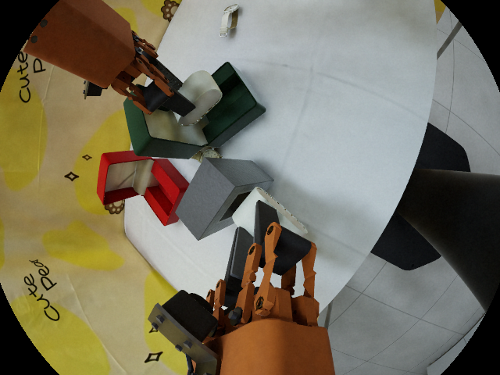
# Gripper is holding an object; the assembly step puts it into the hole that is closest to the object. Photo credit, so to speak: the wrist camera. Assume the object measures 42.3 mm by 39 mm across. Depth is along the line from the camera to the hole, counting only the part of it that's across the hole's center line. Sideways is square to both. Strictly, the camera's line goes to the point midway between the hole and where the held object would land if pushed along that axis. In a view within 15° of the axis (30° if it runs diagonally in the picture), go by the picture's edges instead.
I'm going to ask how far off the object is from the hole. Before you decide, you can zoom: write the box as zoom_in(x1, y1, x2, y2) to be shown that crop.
zoom_in(190, 140, 290, 240)
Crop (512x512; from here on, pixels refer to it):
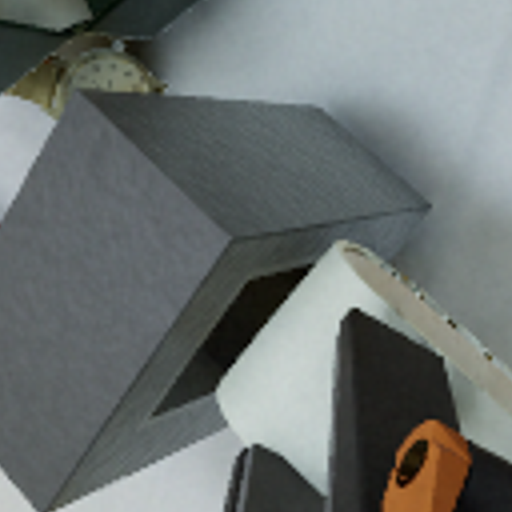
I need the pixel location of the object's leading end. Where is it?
(282, 310)
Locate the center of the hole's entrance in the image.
(241, 337)
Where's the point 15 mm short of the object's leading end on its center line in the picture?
(331, 356)
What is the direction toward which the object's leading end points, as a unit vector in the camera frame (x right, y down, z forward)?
[-0.71, -0.64, 0.28]
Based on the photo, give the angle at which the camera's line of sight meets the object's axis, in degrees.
75 deg
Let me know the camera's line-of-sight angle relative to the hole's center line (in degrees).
75 deg
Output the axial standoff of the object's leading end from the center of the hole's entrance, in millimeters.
5.2 mm
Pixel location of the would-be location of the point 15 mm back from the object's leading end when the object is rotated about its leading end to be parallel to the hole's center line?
(330, 356)
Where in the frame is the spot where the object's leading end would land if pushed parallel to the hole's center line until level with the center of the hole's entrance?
(266, 295)
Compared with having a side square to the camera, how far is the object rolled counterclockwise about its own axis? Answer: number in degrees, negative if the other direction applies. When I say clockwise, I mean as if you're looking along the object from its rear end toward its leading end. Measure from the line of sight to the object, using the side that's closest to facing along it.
+16
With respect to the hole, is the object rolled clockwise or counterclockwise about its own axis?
Clockwise
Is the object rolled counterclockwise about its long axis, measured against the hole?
No
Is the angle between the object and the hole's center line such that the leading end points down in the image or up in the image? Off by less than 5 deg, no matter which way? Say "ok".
ok
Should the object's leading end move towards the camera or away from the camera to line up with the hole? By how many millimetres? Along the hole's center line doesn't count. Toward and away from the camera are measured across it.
Hard to tell from this view: somewhere between 4.0 mm away and 19.0 mm away. I'd look again from closer, or from another side.
